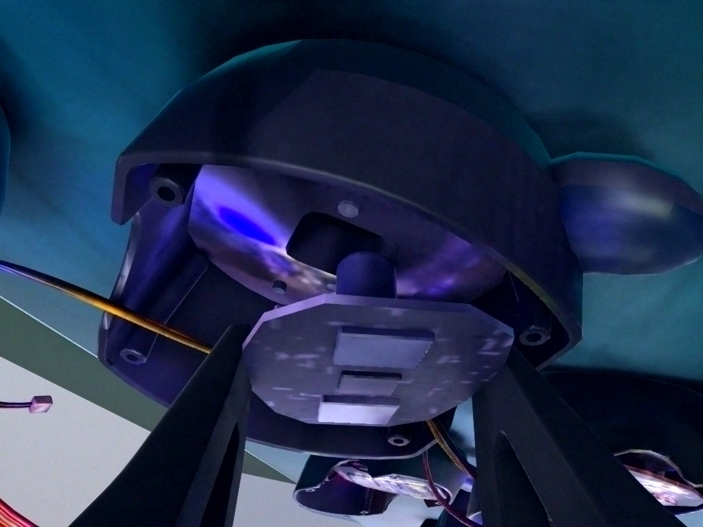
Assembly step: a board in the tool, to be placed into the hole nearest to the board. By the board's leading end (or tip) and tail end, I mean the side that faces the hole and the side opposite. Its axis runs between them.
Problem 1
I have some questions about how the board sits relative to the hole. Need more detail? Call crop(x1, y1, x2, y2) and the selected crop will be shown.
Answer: crop(210, 110, 540, 440)
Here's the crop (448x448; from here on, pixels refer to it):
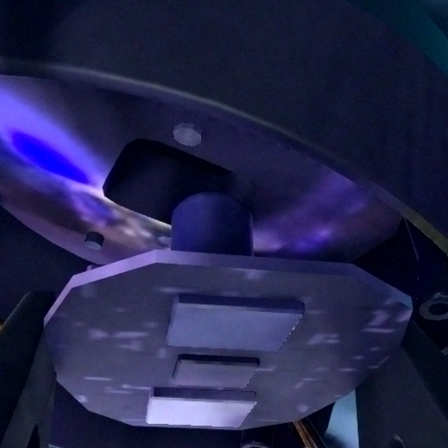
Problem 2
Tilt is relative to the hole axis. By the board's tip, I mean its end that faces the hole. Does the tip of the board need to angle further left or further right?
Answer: Further right
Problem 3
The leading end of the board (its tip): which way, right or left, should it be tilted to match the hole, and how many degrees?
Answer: Right, 11°
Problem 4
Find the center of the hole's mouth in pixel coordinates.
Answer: (177, 192)
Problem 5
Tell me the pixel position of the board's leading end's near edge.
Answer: (218, 188)
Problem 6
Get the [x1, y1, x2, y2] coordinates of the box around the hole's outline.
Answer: [95, 130, 270, 241]
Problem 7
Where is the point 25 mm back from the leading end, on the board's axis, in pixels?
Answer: (211, 374)
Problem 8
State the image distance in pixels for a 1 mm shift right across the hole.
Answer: 6.6
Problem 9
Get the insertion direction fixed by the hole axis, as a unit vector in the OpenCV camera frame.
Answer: [0.21, -0.84, 0.50]
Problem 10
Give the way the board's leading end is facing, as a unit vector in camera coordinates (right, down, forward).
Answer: [0.02, -0.86, 0.51]
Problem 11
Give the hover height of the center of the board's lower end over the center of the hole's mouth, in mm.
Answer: 1.8 mm
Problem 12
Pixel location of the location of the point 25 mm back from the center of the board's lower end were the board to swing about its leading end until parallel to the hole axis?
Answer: (174, 369)
